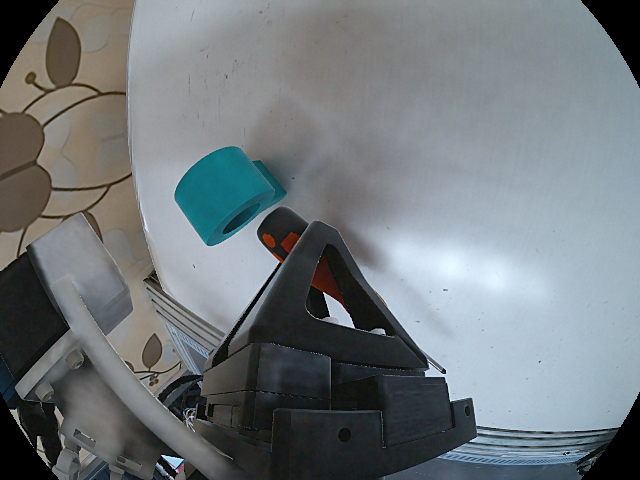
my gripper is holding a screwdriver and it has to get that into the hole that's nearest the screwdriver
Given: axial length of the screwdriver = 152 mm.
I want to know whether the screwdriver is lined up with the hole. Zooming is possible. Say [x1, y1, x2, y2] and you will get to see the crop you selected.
[180, 140, 350, 310]
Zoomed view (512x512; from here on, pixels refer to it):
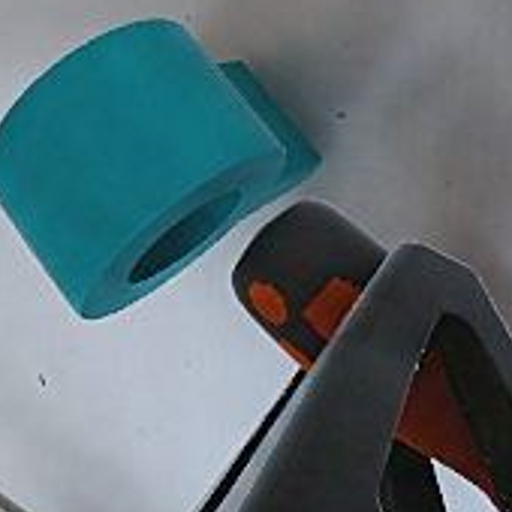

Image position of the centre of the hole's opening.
[185, 237]

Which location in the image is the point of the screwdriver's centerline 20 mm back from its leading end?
[347, 310]

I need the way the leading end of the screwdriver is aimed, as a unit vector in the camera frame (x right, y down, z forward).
[-0.74, -0.67, -0.06]

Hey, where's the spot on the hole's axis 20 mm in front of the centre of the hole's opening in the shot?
[255, 325]

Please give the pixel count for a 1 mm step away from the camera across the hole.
1.2

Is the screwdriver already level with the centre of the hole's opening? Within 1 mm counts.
No

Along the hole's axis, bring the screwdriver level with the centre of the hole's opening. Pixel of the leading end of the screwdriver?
[231, 194]

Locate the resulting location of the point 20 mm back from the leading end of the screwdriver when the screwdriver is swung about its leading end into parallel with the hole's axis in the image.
[335, 322]

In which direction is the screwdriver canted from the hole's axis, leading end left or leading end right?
Left

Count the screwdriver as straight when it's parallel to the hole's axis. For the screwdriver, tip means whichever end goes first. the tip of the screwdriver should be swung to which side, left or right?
right

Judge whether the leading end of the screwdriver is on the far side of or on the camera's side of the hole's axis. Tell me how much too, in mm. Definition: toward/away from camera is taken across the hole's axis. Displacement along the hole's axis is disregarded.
Can't tell exactly from this view: somewhere between 8.0 mm to the camera's side and 3.0 mm to the far side. A closer look or another angle would help.
